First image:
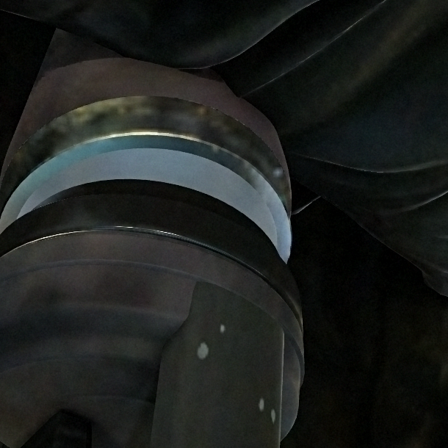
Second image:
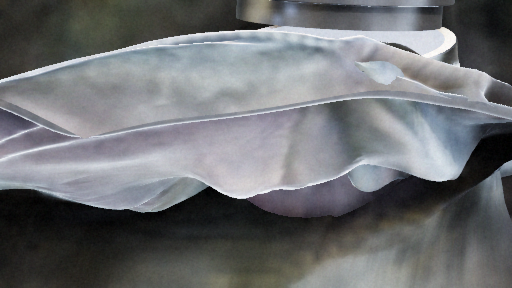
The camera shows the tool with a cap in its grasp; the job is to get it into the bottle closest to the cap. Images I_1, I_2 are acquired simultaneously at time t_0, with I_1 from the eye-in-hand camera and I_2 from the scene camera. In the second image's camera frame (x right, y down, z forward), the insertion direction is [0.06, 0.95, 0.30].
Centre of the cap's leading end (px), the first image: (149, 277)
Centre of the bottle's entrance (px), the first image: (148, 255)
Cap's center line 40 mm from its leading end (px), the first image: (117, 438)
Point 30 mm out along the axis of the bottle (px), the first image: (146, 352)
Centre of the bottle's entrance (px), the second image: (341, 42)
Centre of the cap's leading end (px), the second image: (338, 21)
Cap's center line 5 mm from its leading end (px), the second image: (339, 7)
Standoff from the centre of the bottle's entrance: 7 mm
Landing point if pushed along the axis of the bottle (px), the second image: (339, 42)
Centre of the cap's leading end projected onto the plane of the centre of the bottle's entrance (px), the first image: (149, 257)
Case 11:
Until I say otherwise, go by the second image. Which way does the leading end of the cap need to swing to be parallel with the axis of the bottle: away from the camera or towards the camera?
Away
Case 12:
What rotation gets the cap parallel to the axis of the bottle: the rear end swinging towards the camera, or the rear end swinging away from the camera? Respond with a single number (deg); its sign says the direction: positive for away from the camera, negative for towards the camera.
-8
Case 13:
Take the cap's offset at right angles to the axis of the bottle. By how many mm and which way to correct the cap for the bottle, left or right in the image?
1 mm right
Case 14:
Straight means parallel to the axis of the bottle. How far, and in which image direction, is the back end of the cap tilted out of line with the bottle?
6° to the right
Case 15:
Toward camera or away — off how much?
1 mm away from the camera.
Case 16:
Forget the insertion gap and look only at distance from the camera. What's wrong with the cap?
Too far from the camera.
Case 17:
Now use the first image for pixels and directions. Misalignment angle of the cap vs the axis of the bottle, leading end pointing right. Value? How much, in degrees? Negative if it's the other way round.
8
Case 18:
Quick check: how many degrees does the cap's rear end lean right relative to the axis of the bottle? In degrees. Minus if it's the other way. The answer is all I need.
-8
